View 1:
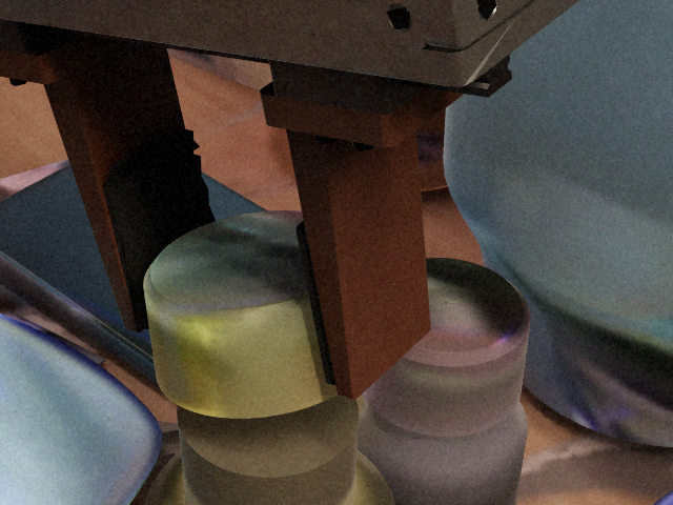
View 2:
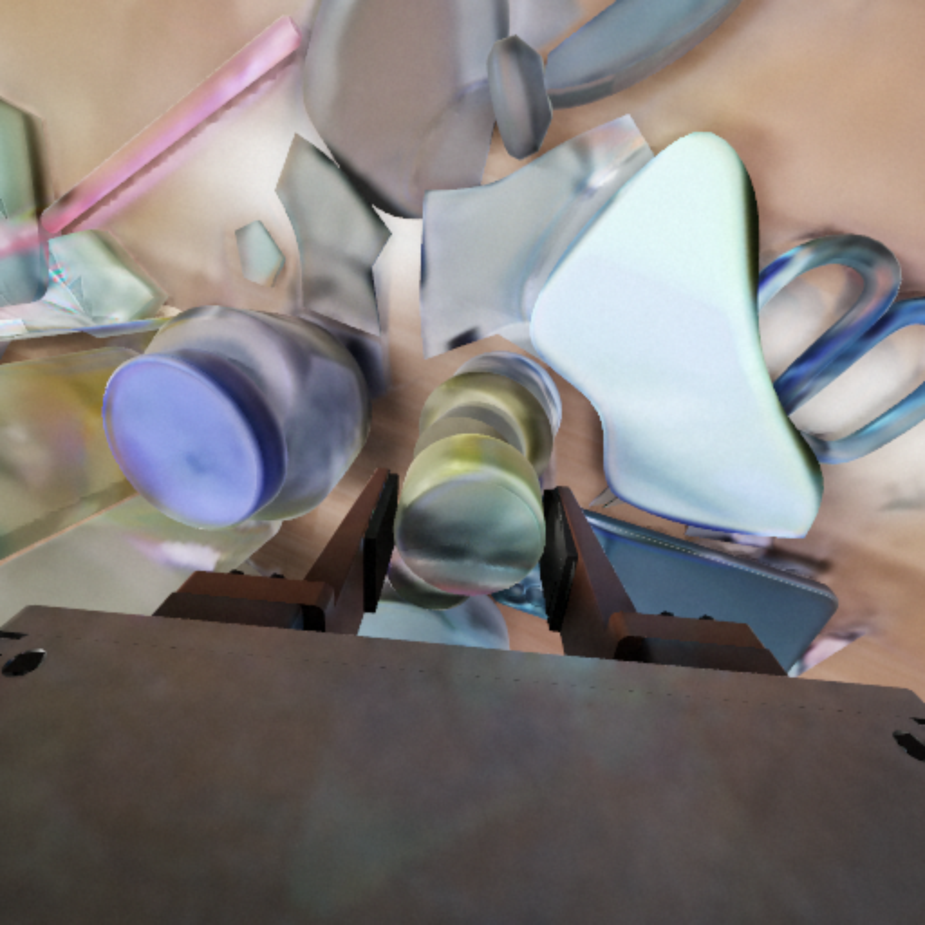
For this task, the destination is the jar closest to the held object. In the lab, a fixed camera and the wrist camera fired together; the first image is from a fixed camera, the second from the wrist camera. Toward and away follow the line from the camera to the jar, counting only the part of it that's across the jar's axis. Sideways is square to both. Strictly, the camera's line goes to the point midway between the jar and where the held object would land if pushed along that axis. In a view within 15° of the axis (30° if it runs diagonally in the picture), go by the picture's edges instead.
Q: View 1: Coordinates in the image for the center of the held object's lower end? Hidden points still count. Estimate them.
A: (267, 354)
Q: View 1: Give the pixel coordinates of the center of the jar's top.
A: (268, 409)
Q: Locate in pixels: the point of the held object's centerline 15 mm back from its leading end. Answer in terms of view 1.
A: (258, 291)
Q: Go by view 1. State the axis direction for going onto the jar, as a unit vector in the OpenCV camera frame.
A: [-0.02, 0.79, 0.61]
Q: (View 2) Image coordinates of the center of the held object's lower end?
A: (471, 498)
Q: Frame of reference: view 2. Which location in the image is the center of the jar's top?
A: (464, 468)
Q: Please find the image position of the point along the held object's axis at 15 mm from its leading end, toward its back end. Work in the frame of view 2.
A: (470, 525)
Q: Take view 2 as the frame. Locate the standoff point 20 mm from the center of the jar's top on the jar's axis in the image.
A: (448, 494)
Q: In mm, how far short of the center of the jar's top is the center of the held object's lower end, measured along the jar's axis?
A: 8 mm
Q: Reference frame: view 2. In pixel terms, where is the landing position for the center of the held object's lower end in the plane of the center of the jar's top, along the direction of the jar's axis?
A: (476, 488)
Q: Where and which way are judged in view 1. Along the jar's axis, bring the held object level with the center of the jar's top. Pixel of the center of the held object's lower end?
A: (268, 381)
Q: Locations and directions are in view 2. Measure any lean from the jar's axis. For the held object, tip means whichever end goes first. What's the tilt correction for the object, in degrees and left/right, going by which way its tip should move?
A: 13° right
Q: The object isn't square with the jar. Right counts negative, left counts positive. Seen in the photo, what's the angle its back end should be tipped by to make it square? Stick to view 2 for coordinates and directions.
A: 13°
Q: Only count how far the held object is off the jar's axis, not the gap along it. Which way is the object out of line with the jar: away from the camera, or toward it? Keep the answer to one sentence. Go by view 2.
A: It is out of line away from the camera.
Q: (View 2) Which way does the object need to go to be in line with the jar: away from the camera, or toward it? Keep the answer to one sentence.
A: It needs to go toward the camera.
